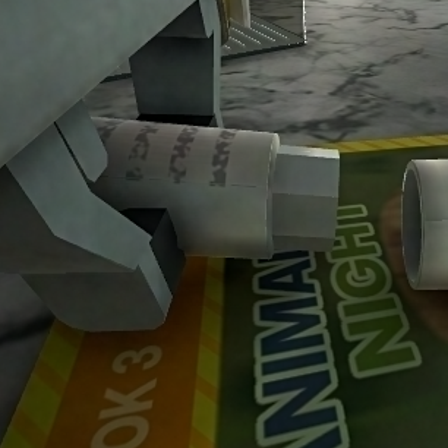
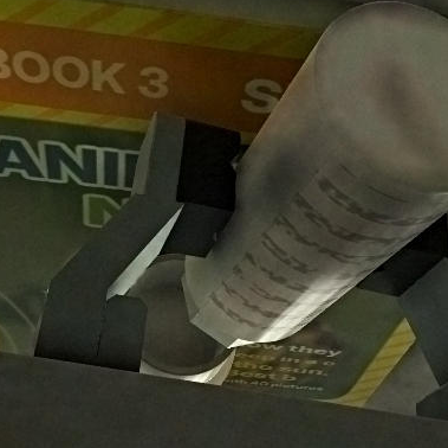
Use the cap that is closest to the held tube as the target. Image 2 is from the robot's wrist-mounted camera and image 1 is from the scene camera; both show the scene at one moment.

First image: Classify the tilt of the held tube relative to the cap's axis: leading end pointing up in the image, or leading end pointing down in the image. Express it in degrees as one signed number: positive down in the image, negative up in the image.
+5
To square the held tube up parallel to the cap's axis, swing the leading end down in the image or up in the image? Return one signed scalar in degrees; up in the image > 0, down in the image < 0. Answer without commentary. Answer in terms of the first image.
+5
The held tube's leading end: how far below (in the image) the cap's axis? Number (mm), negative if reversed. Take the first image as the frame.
-6
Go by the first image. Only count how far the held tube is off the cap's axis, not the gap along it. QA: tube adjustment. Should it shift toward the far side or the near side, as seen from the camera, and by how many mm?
Near side, 5 mm
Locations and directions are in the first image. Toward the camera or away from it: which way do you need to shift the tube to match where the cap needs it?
Toward
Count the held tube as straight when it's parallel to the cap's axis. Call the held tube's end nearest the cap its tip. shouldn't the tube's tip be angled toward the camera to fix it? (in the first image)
yes
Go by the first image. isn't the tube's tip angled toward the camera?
no
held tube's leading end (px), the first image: (335, 201)
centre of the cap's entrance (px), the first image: (410, 225)
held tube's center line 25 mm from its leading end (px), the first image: (224, 193)
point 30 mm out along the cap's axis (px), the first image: (275, 228)
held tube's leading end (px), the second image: (236, 291)
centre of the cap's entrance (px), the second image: (181, 311)
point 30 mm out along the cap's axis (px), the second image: (219, 250)
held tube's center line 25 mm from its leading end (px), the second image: (273, 250)
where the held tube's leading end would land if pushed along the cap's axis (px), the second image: (213, 323)
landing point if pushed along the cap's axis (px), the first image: (406, 199)
